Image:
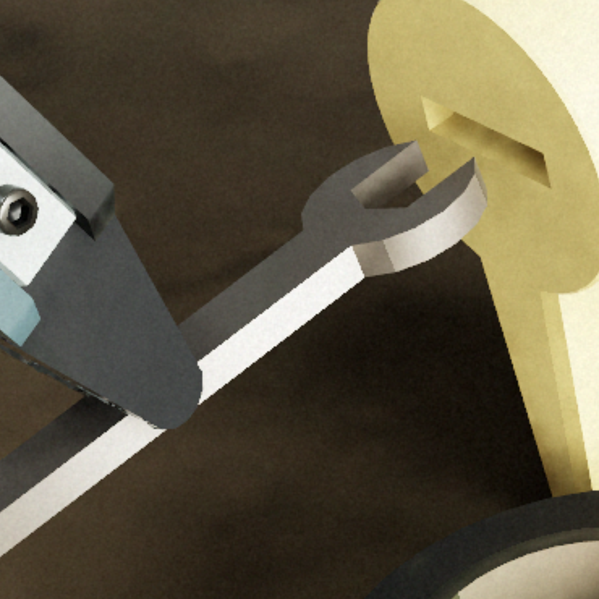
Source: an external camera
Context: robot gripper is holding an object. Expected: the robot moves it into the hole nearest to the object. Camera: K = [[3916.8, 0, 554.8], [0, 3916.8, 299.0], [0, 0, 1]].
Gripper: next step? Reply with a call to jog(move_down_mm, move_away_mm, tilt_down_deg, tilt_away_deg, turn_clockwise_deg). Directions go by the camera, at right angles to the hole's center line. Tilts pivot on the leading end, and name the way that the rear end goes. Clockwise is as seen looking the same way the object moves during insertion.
jog(0.0, 2.1, -3, -1, 8)
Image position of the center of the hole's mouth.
(485,141)
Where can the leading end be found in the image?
(451,163)
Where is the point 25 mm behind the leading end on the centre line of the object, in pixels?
(300,279)
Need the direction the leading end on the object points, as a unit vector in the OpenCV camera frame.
[0.70, -0.56, 0.45]
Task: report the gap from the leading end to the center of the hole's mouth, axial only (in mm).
6.6
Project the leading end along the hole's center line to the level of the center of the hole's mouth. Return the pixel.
(491,136)
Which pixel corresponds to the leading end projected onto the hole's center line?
(444,168)
